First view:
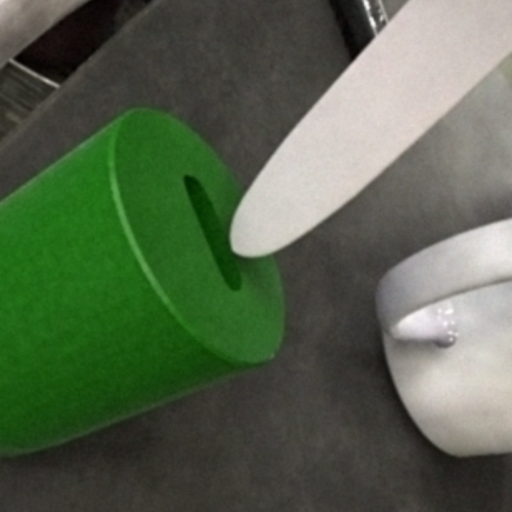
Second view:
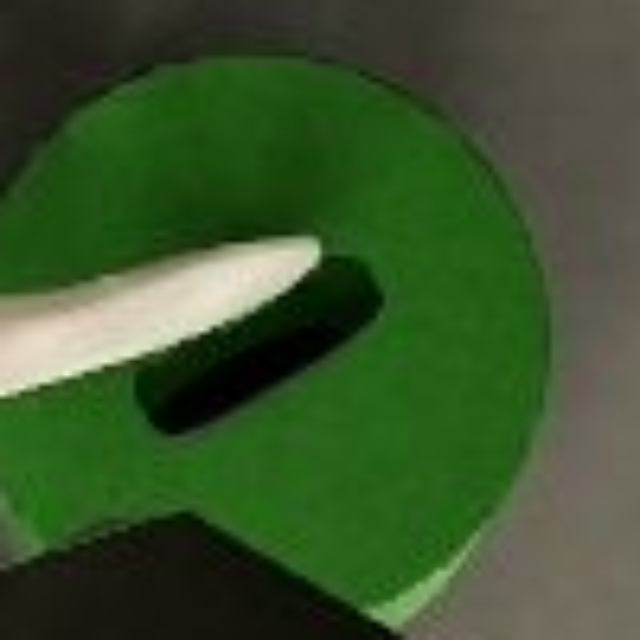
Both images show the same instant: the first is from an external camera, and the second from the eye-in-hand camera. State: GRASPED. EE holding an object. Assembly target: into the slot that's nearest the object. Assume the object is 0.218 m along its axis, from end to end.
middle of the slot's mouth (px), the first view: (214, 232)
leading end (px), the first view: (235, 250)
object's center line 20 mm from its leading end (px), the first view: (323, 161)
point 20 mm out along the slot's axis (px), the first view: (324, 173)
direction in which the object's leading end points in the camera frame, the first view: [-0.66, 0.64, 0.39]
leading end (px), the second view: (277, 280)
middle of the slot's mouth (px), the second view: (254, 338)
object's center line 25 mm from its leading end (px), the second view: (210, 294)
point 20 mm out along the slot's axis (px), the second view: (261, 297)
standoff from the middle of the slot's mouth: 1.0 mm
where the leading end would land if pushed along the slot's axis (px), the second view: (277, 282)
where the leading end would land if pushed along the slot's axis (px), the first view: (230, 252)

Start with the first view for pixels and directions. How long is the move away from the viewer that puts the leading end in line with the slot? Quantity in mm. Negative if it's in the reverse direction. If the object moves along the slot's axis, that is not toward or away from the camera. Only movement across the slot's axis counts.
-1.9

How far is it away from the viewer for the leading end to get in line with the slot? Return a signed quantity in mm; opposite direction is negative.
-1.9

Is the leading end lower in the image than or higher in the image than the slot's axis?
lower

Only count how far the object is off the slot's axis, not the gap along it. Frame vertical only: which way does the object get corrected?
Toward the top

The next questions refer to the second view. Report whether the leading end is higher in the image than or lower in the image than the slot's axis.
higher
